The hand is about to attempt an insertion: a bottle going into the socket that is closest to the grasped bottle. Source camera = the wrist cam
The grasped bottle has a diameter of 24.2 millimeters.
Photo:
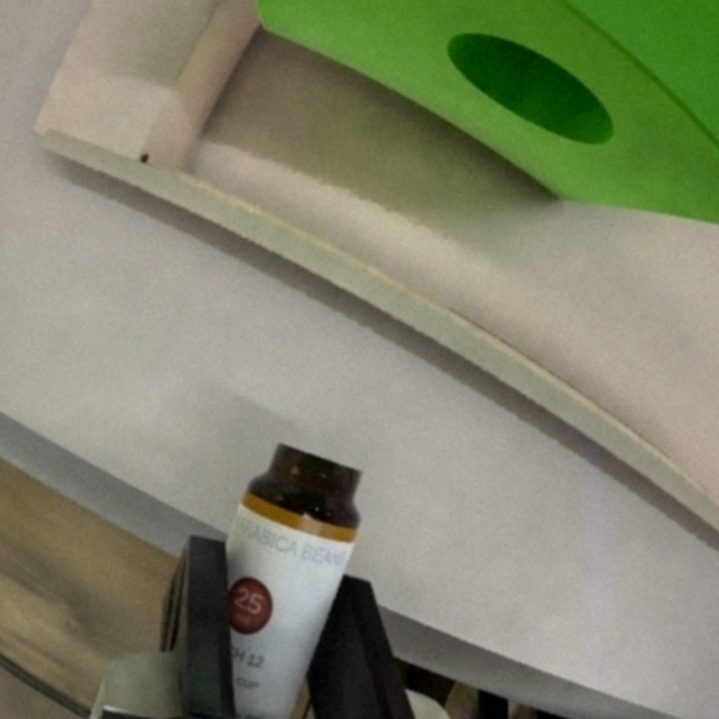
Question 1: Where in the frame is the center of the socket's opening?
[529, 90]
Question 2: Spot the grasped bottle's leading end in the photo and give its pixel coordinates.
[320, 457]
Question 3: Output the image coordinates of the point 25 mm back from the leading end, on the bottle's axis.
[279, 573]
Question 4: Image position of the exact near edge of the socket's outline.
[548, 58]
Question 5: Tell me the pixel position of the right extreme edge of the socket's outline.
[608, 141]
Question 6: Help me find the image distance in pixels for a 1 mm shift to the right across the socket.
6.5
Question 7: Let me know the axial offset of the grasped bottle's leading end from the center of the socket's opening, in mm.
76 mm
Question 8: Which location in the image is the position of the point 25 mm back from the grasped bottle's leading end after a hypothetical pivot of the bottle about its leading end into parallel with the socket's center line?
[269, 545]
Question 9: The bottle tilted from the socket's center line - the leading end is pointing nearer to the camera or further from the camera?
Further
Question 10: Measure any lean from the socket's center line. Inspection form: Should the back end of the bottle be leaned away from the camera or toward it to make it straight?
The back end should be leaned 25° away from the camera.
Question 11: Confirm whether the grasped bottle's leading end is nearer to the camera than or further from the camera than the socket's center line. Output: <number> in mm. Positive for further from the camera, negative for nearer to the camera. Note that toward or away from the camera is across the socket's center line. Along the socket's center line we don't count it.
11
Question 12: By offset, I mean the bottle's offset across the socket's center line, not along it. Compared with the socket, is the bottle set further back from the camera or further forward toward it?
Further back
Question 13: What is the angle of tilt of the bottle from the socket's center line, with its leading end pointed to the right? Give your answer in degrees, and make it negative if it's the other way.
-11
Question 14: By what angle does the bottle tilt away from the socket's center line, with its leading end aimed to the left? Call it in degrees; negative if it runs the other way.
11
